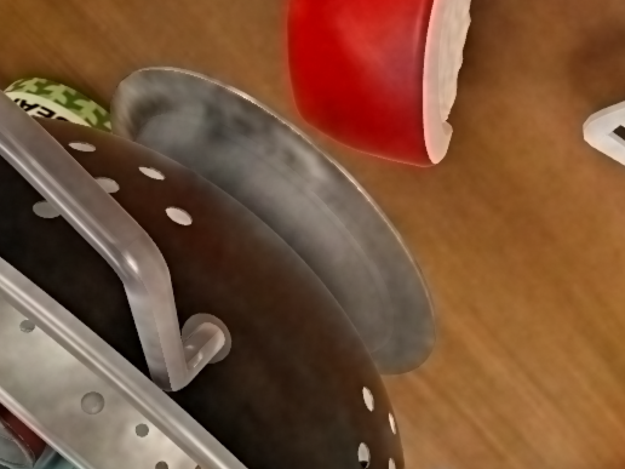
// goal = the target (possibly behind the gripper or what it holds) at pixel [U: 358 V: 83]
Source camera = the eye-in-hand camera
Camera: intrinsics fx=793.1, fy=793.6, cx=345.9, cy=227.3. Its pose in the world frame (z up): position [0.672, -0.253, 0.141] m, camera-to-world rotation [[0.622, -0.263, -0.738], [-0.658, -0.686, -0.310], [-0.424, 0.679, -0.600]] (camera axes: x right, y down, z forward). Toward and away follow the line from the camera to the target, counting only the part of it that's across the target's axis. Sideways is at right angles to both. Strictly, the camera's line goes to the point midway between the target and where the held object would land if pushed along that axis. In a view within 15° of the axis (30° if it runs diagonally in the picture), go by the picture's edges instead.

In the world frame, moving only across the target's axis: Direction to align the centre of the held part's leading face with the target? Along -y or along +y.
+y
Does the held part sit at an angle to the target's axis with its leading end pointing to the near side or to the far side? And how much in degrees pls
near side, 9°
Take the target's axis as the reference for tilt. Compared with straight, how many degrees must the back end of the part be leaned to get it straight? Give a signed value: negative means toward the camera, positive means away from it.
-9°
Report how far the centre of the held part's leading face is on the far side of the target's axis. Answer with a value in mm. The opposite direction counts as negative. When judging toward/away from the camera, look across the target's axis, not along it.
3.3
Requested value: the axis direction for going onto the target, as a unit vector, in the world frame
[0.00, 0.00, -1.00]
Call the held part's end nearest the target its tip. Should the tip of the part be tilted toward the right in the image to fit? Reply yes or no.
no
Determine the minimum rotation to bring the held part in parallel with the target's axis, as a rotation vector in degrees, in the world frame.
[3, 11, 0]
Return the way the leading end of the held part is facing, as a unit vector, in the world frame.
[0.19, -0.06, -0.98]
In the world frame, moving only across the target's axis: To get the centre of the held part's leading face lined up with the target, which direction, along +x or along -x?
+x
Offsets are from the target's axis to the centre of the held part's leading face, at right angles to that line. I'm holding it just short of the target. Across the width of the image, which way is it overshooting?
To the right.
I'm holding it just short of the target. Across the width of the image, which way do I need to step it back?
To the left.
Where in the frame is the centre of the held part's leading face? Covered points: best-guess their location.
[266, 233]
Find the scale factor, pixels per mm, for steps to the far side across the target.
4.2
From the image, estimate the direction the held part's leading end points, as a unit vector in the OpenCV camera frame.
[0.57, -0.68, 0.47]
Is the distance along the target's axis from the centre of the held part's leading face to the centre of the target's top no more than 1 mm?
no
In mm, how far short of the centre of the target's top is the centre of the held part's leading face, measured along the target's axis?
34.1 mm
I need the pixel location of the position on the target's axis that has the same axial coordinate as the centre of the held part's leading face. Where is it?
[262, 216]
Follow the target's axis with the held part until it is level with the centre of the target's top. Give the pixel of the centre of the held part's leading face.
[360, 101]
